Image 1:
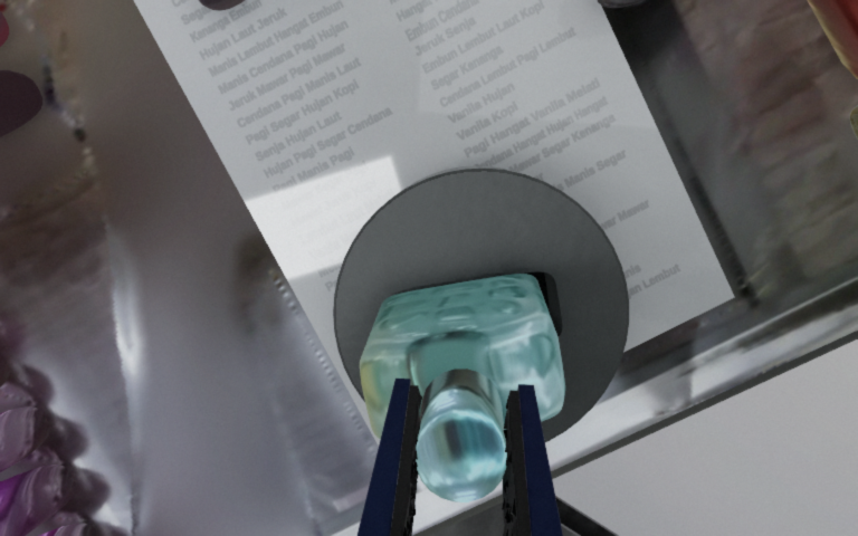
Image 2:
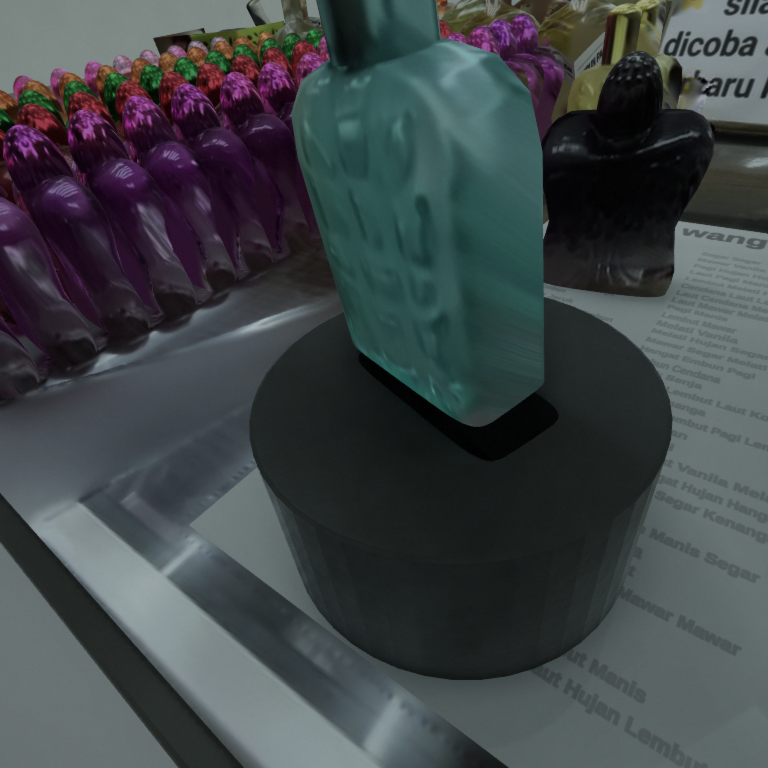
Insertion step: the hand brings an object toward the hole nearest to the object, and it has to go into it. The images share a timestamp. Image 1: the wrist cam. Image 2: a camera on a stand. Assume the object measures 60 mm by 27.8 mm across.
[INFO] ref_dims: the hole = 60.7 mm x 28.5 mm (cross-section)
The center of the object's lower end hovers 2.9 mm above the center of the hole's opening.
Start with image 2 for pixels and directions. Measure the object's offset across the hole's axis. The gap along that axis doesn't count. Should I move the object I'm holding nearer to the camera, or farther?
I should move it nearer.

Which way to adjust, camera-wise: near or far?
Near.

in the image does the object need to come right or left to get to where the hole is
right

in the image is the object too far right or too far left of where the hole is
too far left

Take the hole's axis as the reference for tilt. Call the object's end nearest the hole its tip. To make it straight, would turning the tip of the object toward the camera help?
Yes

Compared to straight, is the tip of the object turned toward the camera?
No
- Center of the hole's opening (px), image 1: (480, 317)
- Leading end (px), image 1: (463, 316)
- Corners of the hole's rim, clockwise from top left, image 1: (395, 294), (553, 267), (564, 340), (408, 365)
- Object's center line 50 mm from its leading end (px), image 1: (462, 367)
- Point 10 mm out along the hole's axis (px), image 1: (481, 323)
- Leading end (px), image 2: (439, 361)
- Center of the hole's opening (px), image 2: (448, 382)
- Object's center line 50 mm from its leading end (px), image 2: (409, 190)
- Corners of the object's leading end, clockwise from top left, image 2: (346, 344), (413, 306), (553, 382), (475, 439)
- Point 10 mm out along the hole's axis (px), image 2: (447, 353)
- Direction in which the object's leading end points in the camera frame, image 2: [0.20, 0.75, 0.63]
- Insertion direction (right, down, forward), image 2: [0.11, 0.78, 0.62]
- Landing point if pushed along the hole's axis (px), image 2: (439, 369)
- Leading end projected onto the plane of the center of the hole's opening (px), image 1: (462, 315)

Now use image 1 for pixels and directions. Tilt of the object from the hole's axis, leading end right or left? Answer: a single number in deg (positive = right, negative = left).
+1

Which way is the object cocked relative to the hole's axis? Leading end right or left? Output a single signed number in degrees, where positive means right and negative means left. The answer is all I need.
+1

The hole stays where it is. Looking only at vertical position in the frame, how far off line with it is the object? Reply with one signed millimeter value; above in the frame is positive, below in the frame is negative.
+0.9 mm

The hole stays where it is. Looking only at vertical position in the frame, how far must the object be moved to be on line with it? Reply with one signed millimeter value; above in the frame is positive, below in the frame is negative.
-0.9 mm
